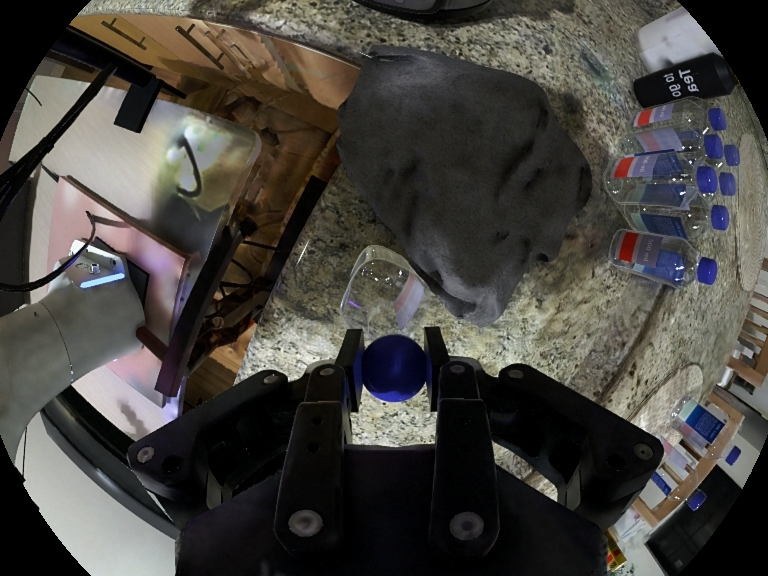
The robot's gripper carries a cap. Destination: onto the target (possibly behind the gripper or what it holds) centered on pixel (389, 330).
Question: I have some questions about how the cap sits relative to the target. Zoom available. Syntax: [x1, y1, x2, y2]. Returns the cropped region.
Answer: [340, 270, 470, 400]
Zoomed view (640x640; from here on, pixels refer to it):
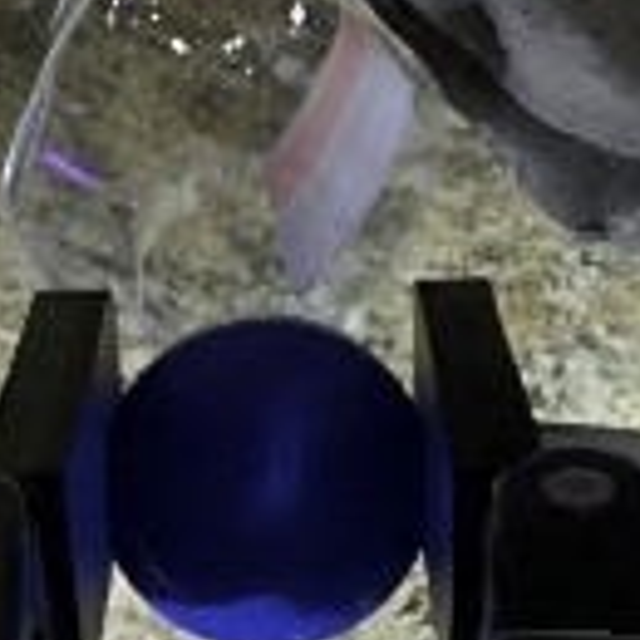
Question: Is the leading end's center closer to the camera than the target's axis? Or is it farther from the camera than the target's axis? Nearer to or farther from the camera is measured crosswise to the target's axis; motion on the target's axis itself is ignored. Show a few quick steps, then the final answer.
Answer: Leading end at (265, 465), target at (243, 296)
Gap along the axis ≈ 29.9 mm
Pushed straight on, it lands at (247, 343)
Its miss has a component of 47.5 px farther from the camera
Scale that way ≈ 7.61 px/mm
Offset = 47.5 / 7.61 = 6.2 mm
Answer: farther
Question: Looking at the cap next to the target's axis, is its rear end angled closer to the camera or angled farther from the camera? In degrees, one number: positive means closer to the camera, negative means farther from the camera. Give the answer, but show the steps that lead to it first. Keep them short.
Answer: If it were straight, the cap would be seen about 30° from end-on
It's seen about 7° from end-on
Its rear end leans 30 - 7 = 23° closer to the camera, so its leading end points farther from the camera
Answer: 23
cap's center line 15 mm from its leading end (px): (266, 486)
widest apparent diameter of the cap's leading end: 309 px
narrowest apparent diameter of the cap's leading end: 300 px
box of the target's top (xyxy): [137, 195, 349, 391]
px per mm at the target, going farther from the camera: 7.7
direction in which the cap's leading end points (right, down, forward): [0.03, 0.14, 0.99]
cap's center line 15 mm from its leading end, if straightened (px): (277, 545)
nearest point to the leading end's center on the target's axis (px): (261, 411)
